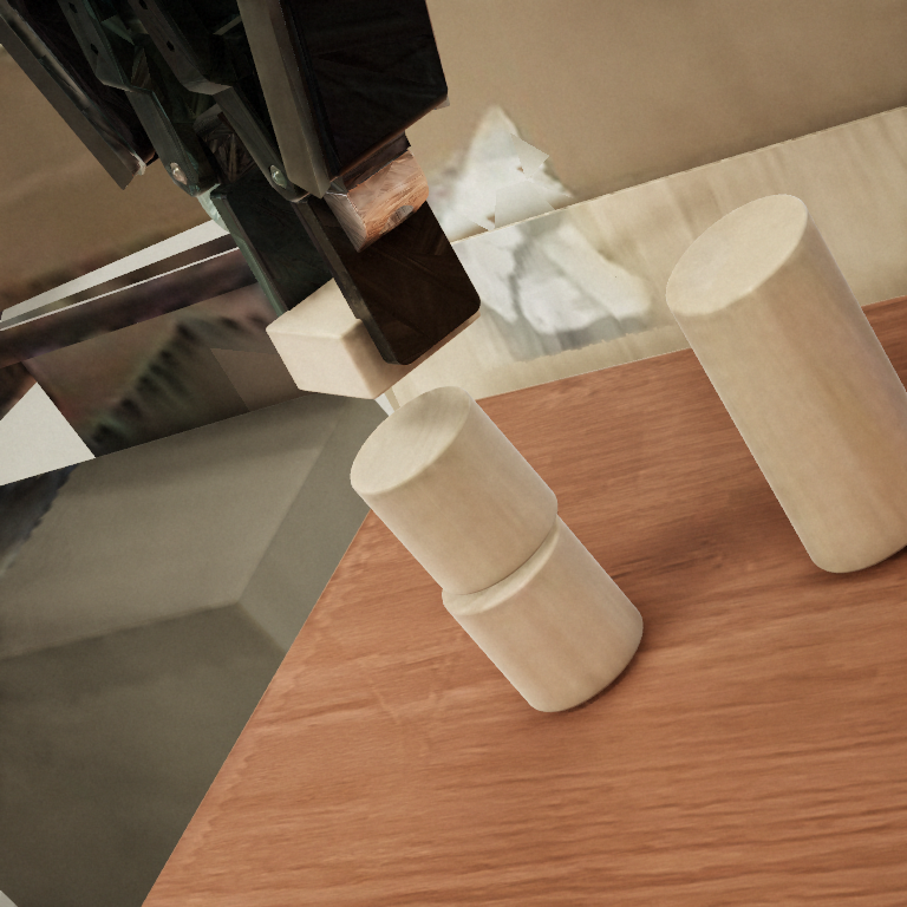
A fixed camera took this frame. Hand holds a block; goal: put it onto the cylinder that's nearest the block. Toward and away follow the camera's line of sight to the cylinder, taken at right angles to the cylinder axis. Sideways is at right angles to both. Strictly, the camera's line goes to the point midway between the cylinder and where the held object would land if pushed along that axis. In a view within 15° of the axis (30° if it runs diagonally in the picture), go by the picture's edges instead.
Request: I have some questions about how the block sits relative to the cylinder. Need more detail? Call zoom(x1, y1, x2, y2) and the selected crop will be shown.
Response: zoom(270, 220, 610, 560)
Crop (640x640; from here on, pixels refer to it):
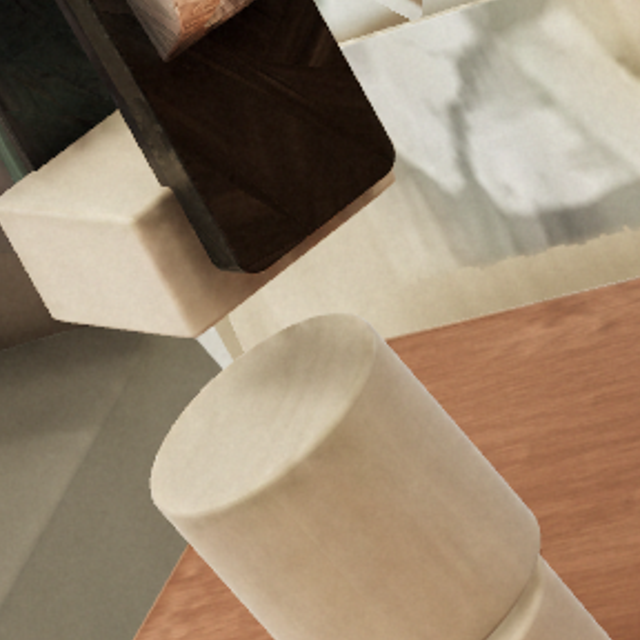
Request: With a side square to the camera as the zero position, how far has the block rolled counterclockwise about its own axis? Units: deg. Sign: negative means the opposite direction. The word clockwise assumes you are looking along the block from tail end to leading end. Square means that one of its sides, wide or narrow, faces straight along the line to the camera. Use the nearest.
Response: 24
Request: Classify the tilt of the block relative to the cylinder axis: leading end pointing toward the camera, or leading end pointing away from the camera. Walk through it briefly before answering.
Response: If it were straight, the block would be seen about 66° from end-on
It's seen about 71° from end-on
Its tail end leans 71 - 66 = 5° away from the camera, so its leading end points toward the camera
So: Toward
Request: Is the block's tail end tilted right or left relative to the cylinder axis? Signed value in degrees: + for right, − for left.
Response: 11
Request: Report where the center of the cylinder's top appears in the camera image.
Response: (259, 410)
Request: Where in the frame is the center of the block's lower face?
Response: (227, 250)
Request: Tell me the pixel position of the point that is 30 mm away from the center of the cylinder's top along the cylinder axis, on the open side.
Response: (80, 207)
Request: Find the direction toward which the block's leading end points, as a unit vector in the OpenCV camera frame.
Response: [0.46, 0.81, 0.36]
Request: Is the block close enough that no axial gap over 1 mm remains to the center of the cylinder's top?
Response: No
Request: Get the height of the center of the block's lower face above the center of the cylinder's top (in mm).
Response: 15.3 mm
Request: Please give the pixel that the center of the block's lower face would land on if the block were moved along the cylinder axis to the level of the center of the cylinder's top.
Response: (316, 353)
